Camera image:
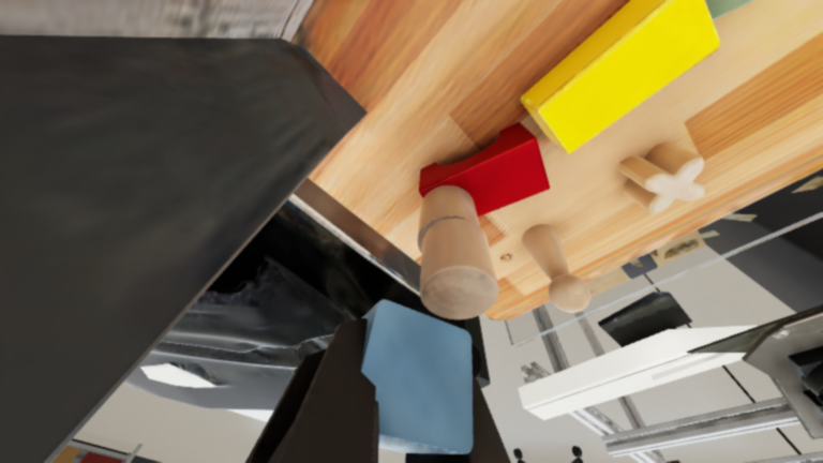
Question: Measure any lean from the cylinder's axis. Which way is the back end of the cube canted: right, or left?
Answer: It's canted left.

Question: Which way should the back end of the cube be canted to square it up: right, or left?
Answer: It should be canted right.

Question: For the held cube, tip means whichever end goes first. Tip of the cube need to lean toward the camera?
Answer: No

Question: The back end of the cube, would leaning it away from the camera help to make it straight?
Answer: No

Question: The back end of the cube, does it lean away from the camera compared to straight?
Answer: Yes

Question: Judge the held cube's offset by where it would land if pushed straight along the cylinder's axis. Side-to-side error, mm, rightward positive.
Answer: -18.4 mm

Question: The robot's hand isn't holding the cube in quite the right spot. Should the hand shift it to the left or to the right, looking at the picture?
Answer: It should shift it to the right.

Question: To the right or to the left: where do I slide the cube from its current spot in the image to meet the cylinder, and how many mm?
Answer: To the right, 18.4 mm

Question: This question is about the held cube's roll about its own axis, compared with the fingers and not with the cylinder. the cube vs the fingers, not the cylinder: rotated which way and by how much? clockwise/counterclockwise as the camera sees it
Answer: counterclockwise, 10.4°

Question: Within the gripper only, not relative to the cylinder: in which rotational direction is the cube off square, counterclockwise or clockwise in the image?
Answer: Counterclockwise

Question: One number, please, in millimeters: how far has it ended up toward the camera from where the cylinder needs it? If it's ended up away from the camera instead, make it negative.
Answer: +1.5 mm

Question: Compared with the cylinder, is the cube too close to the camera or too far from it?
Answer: Too close
